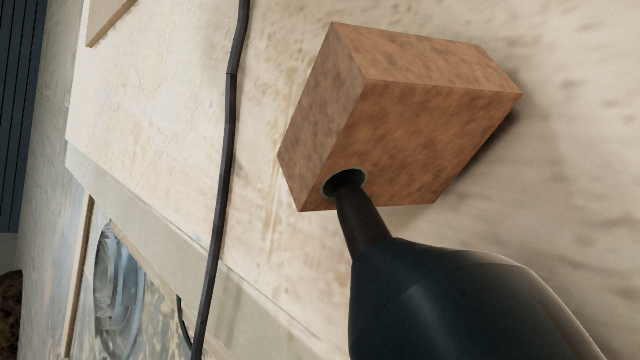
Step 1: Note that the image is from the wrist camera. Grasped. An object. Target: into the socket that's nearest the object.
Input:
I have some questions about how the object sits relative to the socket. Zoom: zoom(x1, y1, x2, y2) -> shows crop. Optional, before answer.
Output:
zoom(270, 160, 450, 340)
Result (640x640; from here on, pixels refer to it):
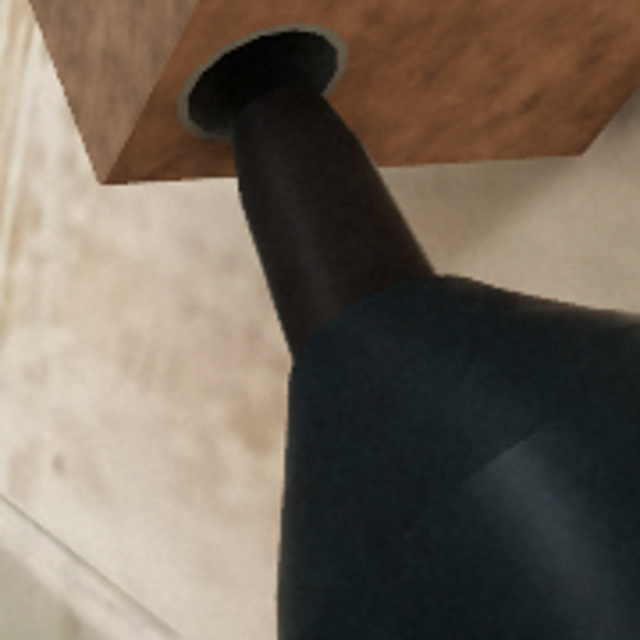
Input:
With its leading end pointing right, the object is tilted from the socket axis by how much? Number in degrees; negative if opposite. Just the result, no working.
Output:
1.2
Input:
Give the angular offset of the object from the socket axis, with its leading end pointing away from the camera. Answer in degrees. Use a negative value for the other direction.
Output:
5.5
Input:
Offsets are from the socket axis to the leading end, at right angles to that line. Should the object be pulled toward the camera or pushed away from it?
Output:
pulled
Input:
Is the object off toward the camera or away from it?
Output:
away
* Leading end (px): x=279, y=122
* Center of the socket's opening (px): x=263, y=84
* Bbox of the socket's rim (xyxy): [187, 29, 337, 135]
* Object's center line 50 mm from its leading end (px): x=491, y=605
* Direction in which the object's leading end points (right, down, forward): [-0.28, -0.71, 0.64]
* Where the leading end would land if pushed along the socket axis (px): x=277, y=117
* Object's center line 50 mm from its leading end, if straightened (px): x=512, y=617
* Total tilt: 5.7 deg
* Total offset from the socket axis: 6.4 mm
